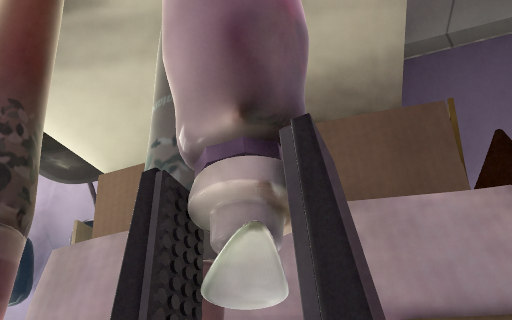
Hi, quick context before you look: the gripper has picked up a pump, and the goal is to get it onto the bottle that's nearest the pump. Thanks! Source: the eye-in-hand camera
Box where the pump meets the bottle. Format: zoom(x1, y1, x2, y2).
zoom(120, 30, 410, 320)
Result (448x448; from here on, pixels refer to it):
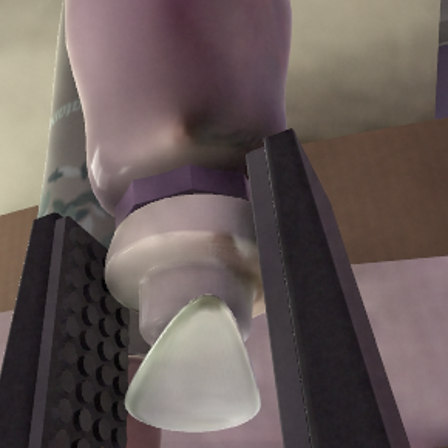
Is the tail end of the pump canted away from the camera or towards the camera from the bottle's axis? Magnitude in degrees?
10 degrees towards
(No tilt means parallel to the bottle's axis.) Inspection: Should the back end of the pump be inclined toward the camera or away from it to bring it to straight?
The back end should be inclined 10° away from the camera.
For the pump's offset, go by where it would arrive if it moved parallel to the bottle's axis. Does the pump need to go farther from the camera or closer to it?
Farther from the camera, by 2 mm.
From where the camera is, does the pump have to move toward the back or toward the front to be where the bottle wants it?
back
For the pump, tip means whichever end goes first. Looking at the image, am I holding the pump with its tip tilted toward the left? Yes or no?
No
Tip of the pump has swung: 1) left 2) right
2
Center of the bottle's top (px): (190, 227)
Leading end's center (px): (203, 246)
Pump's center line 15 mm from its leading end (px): (202, 326)
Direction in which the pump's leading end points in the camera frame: [0.00, -0.78, 0.63]
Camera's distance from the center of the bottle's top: 10.7 cm
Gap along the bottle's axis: 5 mm
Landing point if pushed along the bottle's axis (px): (200, 221)
